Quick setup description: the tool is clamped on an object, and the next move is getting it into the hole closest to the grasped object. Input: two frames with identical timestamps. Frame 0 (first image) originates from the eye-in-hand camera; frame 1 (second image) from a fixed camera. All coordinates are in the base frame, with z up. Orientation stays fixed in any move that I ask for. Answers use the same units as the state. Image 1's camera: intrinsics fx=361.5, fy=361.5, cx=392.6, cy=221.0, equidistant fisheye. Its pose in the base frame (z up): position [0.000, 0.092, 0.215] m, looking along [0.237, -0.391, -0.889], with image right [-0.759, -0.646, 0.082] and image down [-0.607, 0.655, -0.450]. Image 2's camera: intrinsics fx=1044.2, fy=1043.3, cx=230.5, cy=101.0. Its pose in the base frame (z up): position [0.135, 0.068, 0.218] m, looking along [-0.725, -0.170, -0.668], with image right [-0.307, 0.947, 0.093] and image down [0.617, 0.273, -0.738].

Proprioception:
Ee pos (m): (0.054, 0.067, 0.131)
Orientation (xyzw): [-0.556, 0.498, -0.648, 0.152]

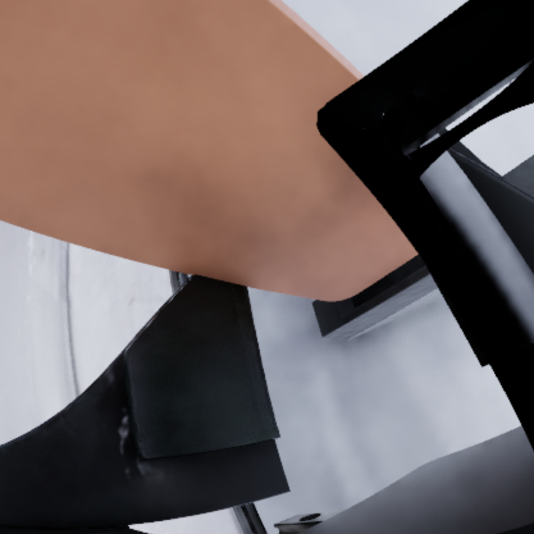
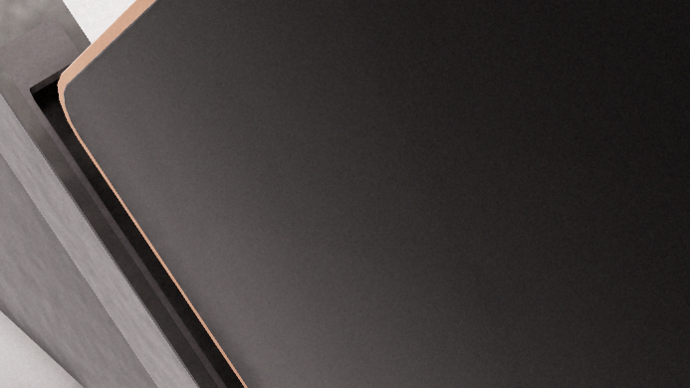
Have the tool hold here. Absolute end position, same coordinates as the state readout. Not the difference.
(0.054, 0.067, 0.131)
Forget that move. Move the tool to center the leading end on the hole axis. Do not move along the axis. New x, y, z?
(0.052, 0.066, 0.132)
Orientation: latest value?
[-0.556, 0.498, -0.648, 0.152]
